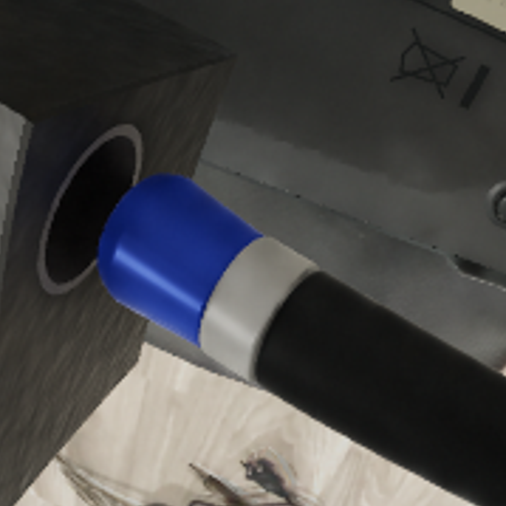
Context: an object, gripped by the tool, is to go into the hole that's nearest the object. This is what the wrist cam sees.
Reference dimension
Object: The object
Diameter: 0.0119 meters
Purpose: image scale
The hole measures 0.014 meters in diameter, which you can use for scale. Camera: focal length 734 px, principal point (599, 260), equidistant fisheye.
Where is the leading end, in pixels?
(132, 226)
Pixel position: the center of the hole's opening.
(92, 210)
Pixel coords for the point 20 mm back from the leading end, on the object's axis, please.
(324, 347)
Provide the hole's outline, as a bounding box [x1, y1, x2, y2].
[45, 135, 136, 283]
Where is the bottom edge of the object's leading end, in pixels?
(100, 284)
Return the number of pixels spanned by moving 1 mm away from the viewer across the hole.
4.3
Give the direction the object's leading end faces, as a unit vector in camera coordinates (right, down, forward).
[-0.87, -0.48, -0.09]
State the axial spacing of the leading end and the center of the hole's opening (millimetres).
4.4
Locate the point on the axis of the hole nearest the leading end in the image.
(131, 233)
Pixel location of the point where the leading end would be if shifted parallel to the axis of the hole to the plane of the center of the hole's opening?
(93, 203)
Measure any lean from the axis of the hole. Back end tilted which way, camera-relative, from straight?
Toward the camera.
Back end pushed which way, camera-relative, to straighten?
Away from the camera.
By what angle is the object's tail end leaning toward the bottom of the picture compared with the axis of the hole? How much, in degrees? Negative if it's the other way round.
4
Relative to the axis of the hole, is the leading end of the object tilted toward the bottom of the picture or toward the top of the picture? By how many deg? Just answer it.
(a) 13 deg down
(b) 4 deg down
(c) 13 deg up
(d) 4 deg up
d
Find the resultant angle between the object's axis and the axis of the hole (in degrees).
9
